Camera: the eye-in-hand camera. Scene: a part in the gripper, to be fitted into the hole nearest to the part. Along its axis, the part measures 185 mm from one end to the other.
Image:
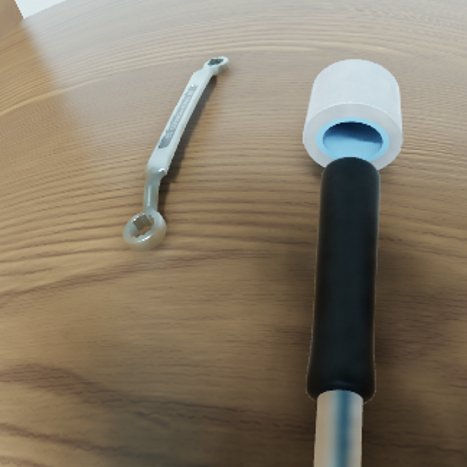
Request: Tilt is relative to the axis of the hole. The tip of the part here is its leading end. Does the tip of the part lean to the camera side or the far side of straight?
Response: It leans to the far side, by 6°.
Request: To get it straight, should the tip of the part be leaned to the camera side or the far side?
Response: Lean it 6° to the camera side.
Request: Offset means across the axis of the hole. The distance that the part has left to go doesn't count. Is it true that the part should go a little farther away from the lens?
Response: No
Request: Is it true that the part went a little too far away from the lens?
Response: Yes
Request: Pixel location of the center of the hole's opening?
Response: [352, 141]
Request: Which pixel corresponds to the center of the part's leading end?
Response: [351, 171]
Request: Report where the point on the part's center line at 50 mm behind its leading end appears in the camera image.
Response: [344, 281]
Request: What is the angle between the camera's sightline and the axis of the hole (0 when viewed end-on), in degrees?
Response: 38 degrees
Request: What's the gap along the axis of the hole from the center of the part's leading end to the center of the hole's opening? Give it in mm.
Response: 16.1 mm
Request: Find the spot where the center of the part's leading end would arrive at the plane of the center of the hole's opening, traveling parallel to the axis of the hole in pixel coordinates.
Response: [353, 143]
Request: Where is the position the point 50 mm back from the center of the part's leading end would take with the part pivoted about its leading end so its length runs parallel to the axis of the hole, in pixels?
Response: [344, 291]
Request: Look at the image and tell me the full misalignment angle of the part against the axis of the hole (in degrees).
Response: 6 degrees
